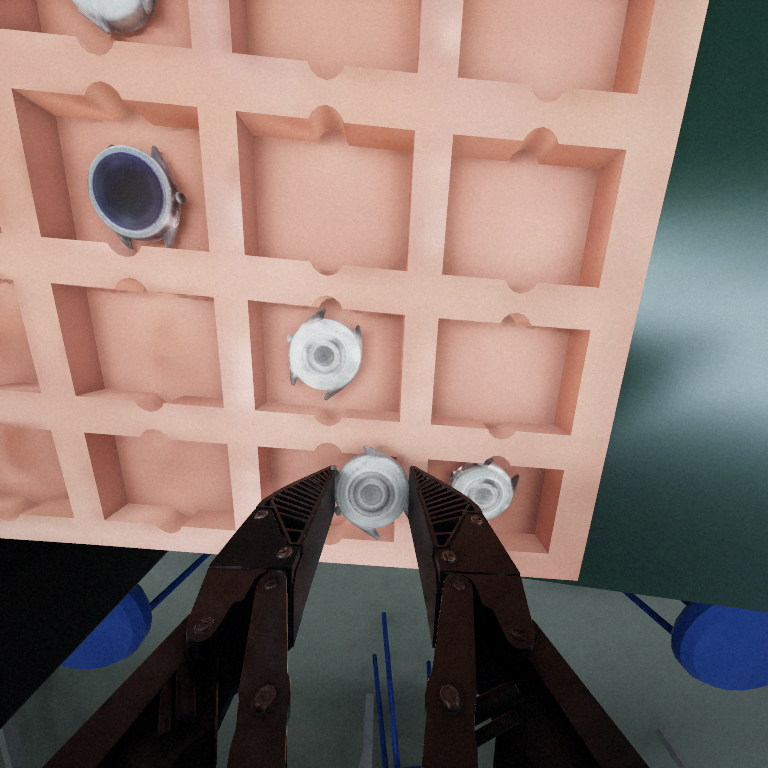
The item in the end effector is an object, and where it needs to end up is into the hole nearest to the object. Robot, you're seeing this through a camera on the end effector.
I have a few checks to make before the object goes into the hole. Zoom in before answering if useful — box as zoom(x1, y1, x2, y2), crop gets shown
zoom(170, 290, 550, 670)
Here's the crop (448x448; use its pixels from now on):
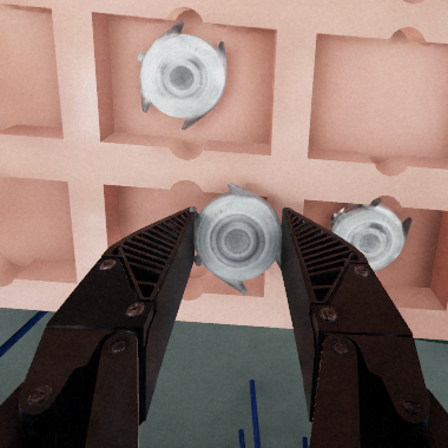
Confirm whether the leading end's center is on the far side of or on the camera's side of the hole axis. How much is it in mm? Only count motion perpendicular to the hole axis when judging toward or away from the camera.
17.7 mm to the camera's side
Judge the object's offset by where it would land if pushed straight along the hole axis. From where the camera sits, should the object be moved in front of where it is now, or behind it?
behind
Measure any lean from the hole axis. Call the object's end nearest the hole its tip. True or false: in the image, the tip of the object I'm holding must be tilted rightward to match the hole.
False
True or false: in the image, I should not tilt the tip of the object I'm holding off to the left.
False
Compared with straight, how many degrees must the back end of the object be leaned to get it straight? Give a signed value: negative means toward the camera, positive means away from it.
+10°
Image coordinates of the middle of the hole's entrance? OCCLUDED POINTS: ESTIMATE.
[187, 242]
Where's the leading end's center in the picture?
[238, 231]
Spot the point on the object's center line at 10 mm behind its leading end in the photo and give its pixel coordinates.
[237, 241]
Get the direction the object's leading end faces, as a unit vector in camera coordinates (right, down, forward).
[0.00, -0.05, 1.00]
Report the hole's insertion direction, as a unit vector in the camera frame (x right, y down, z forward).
[0.00, -0.23, 0.97]
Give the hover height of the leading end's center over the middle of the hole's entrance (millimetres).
8.0
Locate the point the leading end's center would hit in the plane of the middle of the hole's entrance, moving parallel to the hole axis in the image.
[239, 221]
